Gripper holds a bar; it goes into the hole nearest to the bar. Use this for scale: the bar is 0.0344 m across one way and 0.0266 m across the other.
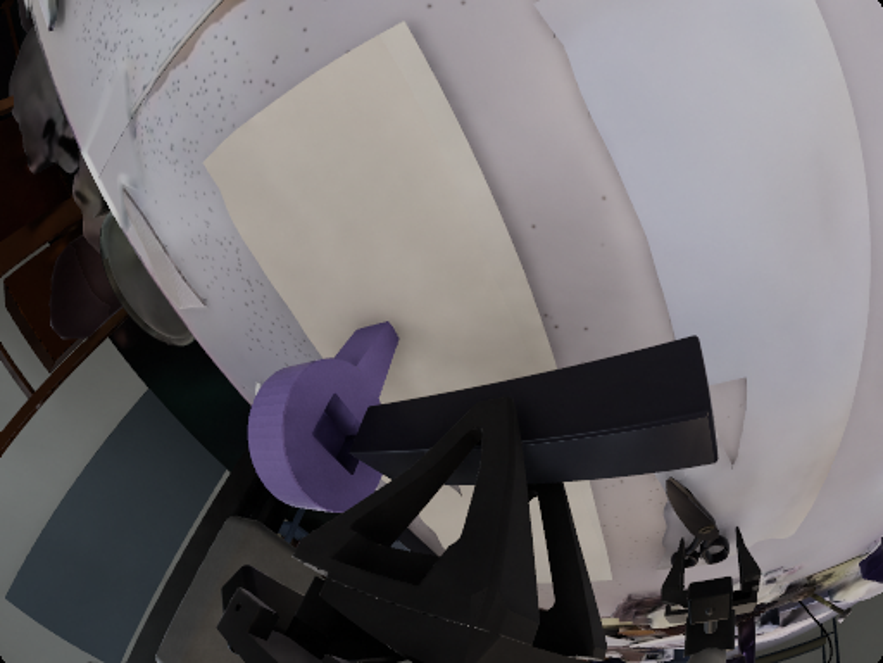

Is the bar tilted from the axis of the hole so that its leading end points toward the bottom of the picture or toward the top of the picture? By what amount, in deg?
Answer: 0°
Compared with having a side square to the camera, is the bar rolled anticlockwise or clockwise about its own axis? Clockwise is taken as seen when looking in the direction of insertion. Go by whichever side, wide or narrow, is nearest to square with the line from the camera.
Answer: Clockwise
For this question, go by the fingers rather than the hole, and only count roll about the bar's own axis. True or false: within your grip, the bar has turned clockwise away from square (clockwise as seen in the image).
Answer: False
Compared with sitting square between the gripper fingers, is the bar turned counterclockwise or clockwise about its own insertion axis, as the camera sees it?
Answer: Counterclockwise
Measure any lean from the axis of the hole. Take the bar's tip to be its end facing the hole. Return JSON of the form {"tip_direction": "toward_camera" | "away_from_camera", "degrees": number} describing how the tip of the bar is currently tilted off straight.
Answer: {"tip_direction": "away_from_camera", "degrees": 14}
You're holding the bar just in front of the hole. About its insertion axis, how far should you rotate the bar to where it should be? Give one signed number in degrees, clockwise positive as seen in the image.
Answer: +8°
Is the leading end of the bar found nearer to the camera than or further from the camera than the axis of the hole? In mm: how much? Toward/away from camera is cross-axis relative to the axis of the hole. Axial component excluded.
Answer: Further, 5.1 mm
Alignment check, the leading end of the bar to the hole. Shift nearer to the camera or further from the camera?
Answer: Nearer
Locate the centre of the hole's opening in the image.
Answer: [343, 434]
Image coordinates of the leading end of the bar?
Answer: [382, 445]
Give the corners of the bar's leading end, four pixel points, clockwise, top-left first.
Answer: [367, 405], [412, 439], [397, 484], [347, 453]
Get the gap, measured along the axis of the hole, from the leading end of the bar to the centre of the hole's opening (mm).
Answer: 20.9 mm
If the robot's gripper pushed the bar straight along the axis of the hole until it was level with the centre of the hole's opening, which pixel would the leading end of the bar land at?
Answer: [350, 447]
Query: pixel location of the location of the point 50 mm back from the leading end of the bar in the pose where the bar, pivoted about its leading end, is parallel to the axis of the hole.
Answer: [476, 439]
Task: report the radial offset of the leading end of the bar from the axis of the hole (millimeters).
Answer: 8.4 mm
